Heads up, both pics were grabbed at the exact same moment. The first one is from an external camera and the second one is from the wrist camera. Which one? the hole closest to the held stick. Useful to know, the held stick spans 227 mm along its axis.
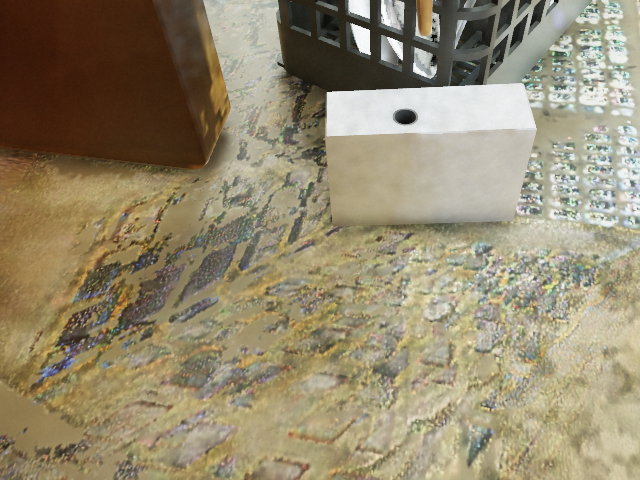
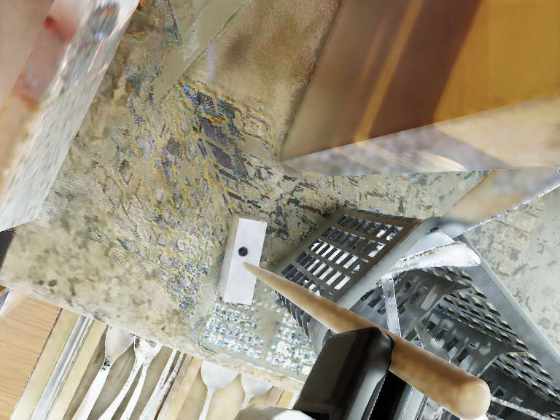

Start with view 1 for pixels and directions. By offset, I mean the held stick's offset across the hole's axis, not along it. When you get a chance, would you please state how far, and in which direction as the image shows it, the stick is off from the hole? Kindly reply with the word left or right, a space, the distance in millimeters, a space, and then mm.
right 3.8 mm
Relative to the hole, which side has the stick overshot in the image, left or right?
Right
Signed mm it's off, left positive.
-3.8 mm
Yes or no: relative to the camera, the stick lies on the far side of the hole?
No
